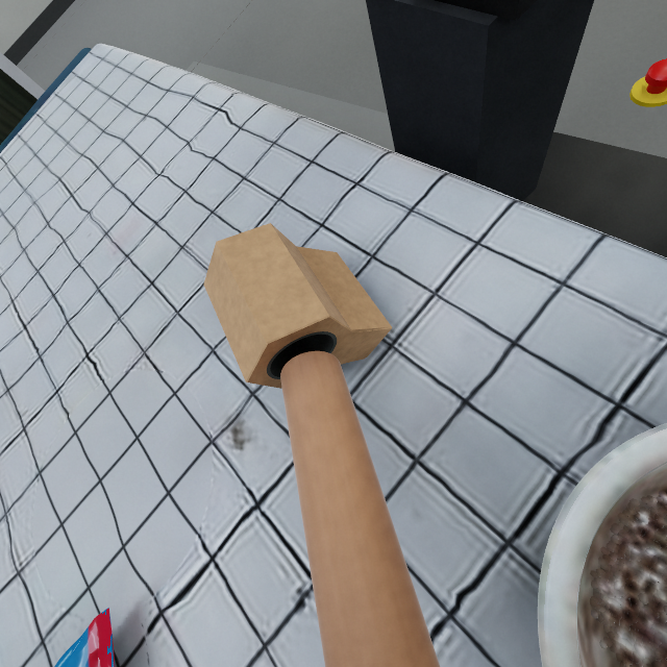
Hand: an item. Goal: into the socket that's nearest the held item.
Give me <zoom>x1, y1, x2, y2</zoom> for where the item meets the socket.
<zoom>190, 257, 600, 667</zoom>
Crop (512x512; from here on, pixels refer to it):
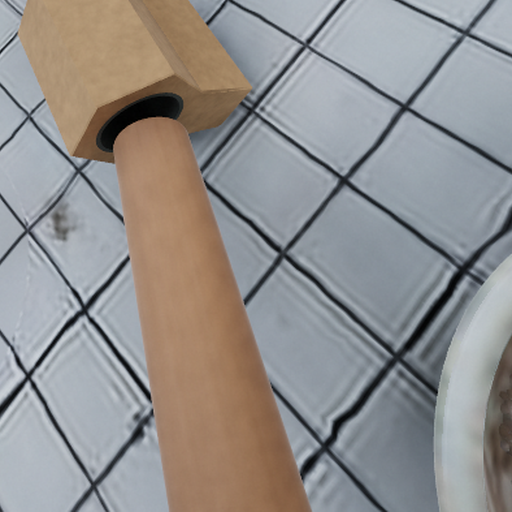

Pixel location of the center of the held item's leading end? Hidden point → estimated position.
(151, 142)

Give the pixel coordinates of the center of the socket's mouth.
(141, 124)

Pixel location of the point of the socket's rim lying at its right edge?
(179, 103)

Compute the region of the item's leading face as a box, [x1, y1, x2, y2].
[112, 115, 187, 166]

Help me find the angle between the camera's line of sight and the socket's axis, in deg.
64 deg

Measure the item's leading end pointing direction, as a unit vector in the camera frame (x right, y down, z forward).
[-0.23, -0.68, 0.69]

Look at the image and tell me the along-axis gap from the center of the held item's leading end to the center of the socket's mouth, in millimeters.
8.9 mm

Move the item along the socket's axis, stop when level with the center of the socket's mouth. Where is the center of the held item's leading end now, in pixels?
(139, 121)

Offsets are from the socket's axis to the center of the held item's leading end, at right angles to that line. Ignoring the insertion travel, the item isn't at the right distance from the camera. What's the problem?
It's too close to the camera.

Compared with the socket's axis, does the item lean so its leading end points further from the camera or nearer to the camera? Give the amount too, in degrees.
Further, 17 deg
